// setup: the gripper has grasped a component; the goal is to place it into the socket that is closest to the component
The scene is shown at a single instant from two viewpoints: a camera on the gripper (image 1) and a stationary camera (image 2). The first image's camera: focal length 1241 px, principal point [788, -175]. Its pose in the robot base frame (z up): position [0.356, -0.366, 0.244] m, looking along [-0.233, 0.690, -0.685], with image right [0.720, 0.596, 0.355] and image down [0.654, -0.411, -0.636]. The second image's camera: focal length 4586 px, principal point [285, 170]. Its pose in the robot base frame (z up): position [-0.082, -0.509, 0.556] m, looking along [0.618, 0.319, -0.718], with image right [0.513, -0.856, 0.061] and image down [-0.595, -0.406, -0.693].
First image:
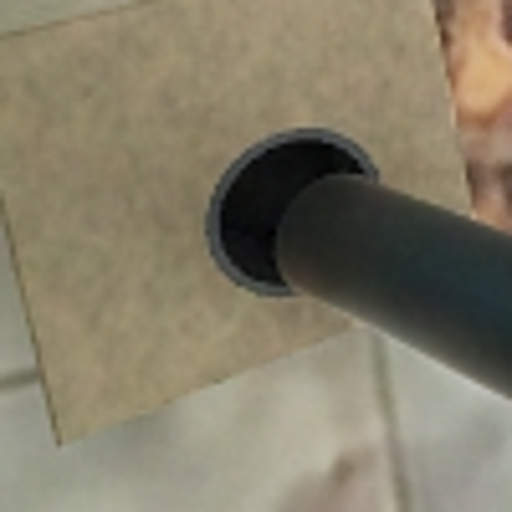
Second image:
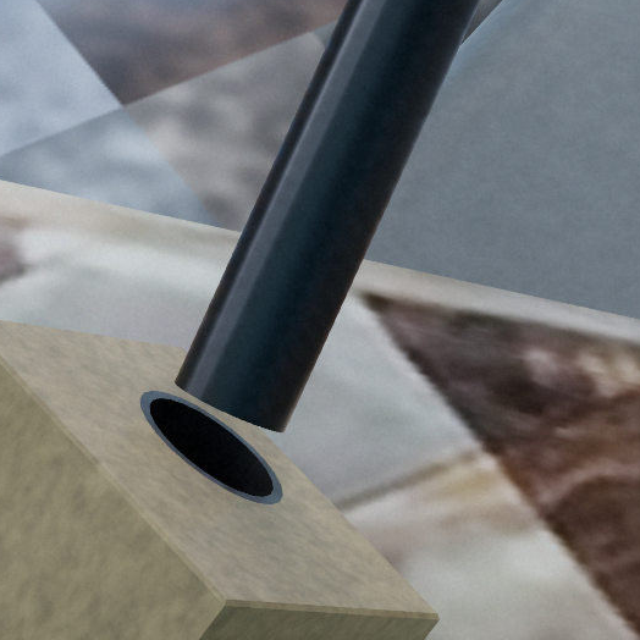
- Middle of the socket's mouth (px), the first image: [297, 212]
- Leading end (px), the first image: [331, 233]
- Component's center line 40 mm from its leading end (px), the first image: [495, 306]
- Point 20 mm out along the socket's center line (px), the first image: [329, 253]
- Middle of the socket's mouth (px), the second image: [211, 447]
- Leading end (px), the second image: [229, 406]
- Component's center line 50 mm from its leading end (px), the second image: [372, 91]
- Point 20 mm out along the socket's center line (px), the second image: [291, 340]
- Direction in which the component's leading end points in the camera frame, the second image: [-0.41, 0.91, 0.07]
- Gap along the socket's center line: 5.2 mm
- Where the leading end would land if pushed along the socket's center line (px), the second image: [209, 434]
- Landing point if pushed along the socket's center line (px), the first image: [323, 223]

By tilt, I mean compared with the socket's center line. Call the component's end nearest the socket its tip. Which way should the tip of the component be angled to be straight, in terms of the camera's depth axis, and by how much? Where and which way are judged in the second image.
Away from the camera, 11°

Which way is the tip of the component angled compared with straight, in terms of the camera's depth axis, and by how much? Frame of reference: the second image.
Toward the camera, 11°

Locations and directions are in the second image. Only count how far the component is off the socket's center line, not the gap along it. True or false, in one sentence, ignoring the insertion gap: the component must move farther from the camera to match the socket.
False, it must not move farther from the camera.

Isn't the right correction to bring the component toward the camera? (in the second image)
Yes

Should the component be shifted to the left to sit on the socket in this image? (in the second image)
No

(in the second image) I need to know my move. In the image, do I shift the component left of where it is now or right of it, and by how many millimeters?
Right of it, 1.4 mm

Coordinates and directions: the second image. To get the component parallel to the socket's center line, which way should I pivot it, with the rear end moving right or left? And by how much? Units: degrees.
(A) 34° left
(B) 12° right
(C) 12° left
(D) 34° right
B
